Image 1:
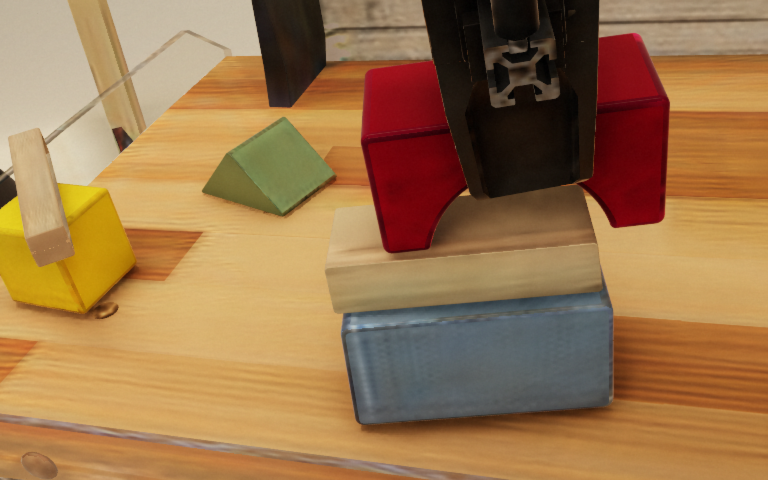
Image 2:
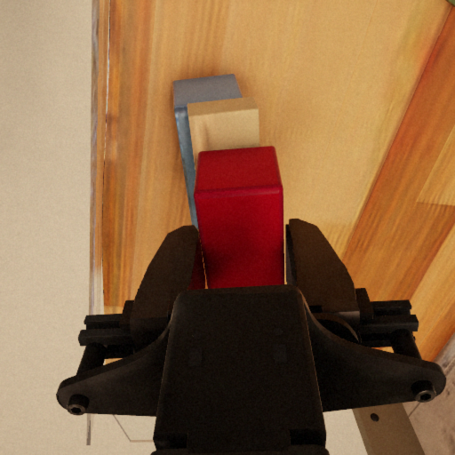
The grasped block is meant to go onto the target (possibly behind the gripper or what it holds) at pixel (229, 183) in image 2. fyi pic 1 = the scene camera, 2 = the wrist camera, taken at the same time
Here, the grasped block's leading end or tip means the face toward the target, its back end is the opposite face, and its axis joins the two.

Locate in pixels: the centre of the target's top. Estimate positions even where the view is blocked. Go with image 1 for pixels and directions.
(457, 223)
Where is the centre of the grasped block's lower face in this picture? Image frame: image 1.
(516, 201)
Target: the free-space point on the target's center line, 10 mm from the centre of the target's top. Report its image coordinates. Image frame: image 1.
(453, 185)
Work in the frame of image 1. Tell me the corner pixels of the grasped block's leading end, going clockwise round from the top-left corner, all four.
(386, 180), (638, 149), (665, 225), (384, 257)
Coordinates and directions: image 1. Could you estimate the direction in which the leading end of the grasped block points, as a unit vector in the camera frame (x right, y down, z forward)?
[0.16, 0.77, 0.62]
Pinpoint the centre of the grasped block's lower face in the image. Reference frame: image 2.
(241, 213)
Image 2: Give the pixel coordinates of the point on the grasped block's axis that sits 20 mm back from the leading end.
(243, 243)
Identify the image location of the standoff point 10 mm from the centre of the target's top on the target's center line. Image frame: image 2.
(232, 197)
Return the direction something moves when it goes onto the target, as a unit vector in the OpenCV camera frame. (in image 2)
[-0.10, -0.60, 0.80]
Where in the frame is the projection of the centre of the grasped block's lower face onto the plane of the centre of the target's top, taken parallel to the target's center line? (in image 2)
(241, 210)
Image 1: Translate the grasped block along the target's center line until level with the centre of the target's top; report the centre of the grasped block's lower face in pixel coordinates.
(516, 208)
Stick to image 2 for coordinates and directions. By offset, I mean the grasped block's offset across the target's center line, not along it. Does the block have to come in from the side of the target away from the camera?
Yes
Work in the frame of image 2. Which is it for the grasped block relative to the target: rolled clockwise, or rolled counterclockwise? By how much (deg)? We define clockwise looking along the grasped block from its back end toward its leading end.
1 degree counterclockwise
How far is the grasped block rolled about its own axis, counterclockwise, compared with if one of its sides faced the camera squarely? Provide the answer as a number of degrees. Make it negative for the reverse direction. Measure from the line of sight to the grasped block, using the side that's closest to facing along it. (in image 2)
2
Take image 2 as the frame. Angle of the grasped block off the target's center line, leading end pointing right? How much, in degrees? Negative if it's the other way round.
5
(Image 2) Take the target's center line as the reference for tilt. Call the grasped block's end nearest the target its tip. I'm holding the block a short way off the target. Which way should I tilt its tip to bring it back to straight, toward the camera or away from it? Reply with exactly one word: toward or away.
toward
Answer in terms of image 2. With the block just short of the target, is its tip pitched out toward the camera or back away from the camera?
Back away from the camera
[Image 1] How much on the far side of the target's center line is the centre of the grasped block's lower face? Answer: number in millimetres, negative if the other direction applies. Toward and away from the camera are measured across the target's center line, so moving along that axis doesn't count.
4.0
